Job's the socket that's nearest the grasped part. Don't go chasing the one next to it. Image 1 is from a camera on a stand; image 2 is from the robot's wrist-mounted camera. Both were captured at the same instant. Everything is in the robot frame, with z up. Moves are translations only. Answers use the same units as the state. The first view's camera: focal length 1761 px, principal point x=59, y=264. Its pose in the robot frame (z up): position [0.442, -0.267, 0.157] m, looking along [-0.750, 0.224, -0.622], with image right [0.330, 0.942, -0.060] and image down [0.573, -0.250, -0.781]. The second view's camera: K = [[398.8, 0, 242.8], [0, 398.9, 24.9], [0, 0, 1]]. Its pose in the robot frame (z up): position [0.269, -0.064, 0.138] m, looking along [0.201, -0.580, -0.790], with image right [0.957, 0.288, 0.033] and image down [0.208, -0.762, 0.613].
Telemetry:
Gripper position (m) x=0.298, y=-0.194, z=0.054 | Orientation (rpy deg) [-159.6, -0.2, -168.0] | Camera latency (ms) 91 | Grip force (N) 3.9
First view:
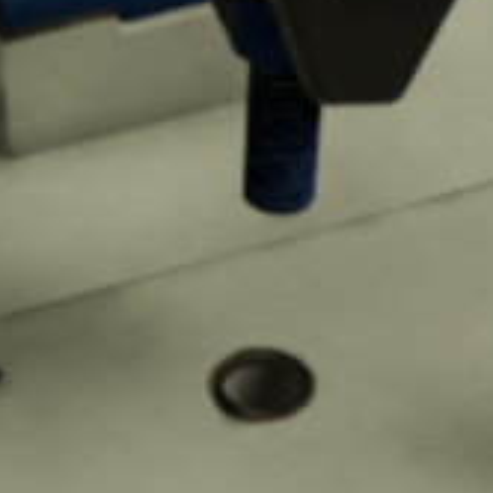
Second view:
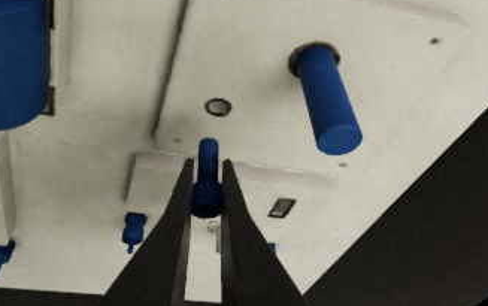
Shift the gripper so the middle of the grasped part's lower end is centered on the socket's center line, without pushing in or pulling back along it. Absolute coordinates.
x=0.303, y=-0.198, z=0.054
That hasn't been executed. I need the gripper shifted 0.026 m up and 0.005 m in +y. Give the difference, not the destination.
x=0.000, y=0.005, z=0.026
